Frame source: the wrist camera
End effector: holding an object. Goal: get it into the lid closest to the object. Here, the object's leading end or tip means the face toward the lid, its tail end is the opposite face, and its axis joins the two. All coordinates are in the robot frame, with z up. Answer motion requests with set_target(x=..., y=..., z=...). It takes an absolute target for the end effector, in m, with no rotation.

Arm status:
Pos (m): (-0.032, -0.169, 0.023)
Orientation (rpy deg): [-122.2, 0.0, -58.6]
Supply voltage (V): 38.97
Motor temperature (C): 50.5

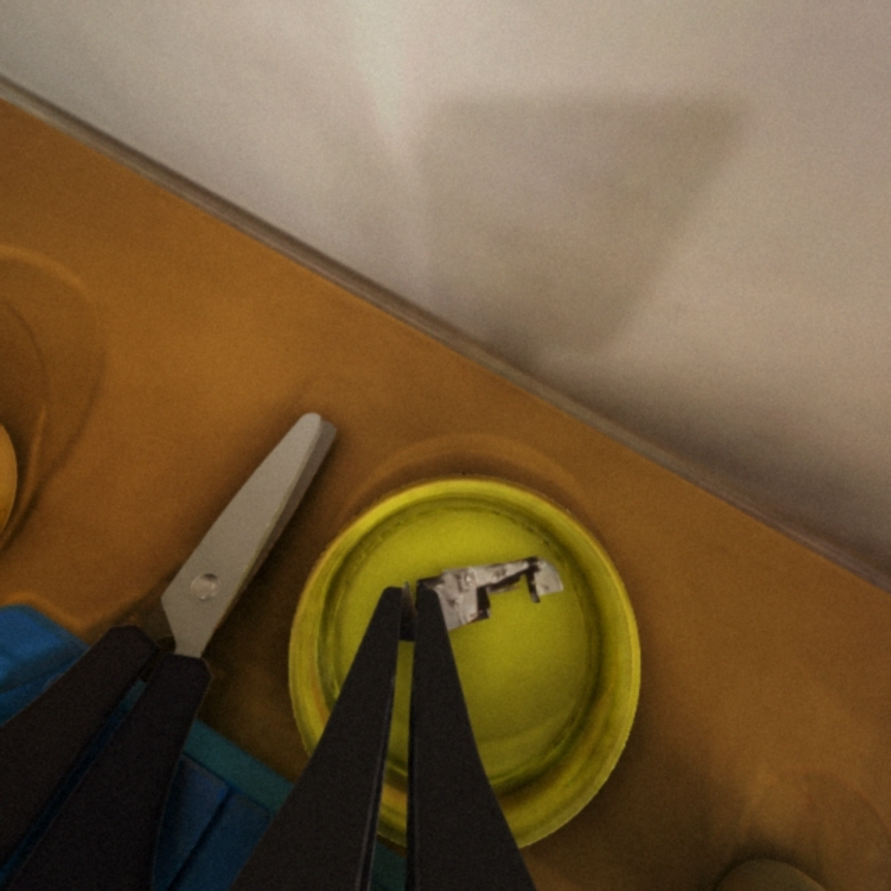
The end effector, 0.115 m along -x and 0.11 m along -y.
set_target(x=-0.147, y=-0.279, z=0.023)
